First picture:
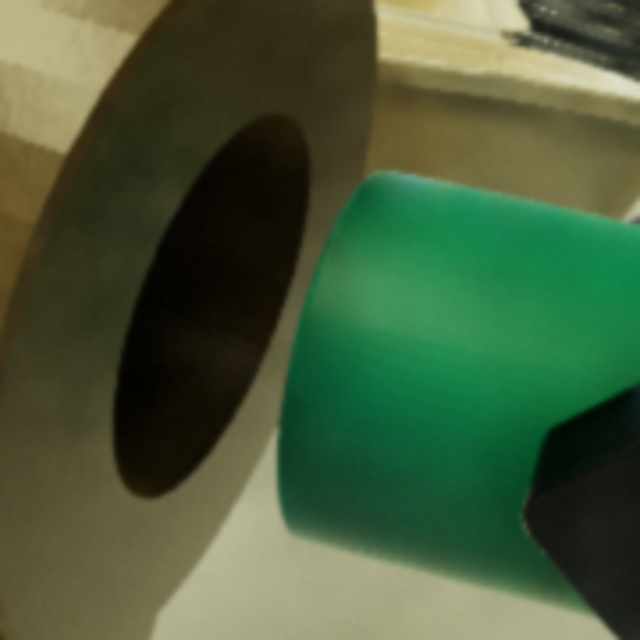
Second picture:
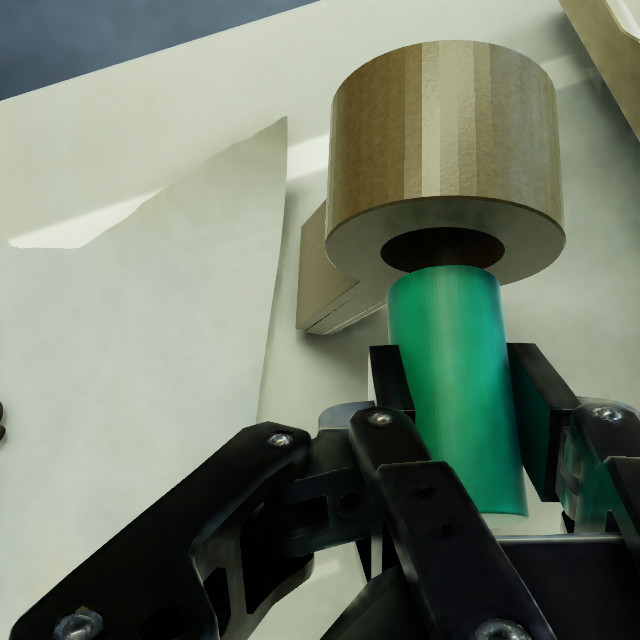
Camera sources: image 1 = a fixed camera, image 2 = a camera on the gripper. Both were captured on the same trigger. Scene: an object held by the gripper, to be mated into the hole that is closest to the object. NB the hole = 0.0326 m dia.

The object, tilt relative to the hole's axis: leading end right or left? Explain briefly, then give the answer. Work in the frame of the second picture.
Leading end at [442, 291]
30 mm back along its center line: [453, 401]
If it were straight, that would be at [443, 404]
The difference has a component of 9.8 px right
At about 4.14 px/mm, that's 9.8 / 4.14 = 2.4 mm
Its rear end leans asin(2.4 / 30) = 5° that way, so its leading end points left
So: Left

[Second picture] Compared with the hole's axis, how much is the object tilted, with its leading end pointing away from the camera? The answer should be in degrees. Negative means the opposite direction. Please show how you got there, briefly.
Leading end at [442, 291]
30 mm back along its center line: [453, 401]
If it were straight, that would be at [443, 404]
The difference has a component of 2.4 px toward the camera
At about 0.78 px/mm, that's 2.4 / 0.78 = 3.1 mm
Its rear end leans asin(3.1 / 30) = 6° that way, so its leading end points away from the camera
So: 6
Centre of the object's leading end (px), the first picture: [342, 355]
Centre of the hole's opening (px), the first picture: [221, 309]
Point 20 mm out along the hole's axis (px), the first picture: [453, 399]
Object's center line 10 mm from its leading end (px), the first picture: [466, 385]
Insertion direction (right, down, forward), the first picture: [-0.93, -0.36, 0.09]
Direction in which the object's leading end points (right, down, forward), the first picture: [-0.97, -0.24, 0.11]
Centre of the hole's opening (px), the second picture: [441, 253]
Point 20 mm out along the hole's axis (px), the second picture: [442, 325]
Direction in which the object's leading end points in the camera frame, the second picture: [-0.02, -0.91, 0.41]
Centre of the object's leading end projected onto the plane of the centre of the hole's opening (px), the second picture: [441, 253]
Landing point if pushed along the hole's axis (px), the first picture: [221, 308]
